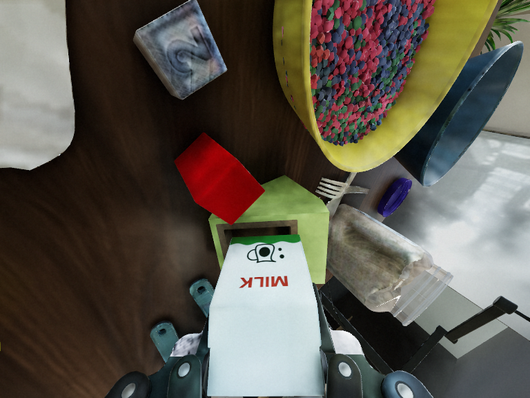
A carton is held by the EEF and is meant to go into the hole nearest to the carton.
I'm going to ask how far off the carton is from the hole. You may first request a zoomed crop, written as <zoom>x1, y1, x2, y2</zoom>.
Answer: <zoom>110, 108, 400, 398</zoom>
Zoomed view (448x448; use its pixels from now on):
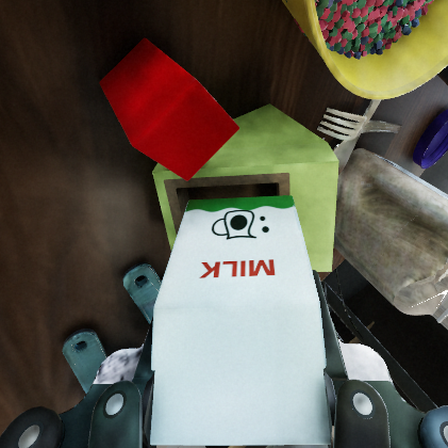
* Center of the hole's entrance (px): (231, 226)
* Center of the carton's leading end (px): (243, 236)
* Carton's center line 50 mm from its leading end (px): (241, 340)
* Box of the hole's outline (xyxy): [175, 182, 281, 264]
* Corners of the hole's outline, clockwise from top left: (175, 188), (279, 182), (281, 261), (191, 264)
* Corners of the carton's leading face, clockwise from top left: (188, 198), (292, 194), (292, 270), (202, 273)
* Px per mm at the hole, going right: 1.8
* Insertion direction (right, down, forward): [0.03, -0.40, 0.91]
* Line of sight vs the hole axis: 41 deg
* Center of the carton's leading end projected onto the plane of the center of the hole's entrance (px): (244, 223)
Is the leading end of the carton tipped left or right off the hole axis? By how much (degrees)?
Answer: 0 deg
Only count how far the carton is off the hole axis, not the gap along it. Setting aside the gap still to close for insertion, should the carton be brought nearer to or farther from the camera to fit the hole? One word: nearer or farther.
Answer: farther
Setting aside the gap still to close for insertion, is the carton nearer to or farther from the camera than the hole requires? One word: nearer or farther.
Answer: nearer
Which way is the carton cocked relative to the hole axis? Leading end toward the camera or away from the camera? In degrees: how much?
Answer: Toward, 1 deg
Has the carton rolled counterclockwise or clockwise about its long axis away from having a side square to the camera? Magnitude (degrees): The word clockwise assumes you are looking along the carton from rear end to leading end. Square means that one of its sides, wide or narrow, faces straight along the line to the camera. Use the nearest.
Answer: Counterclockwise, 5 deg
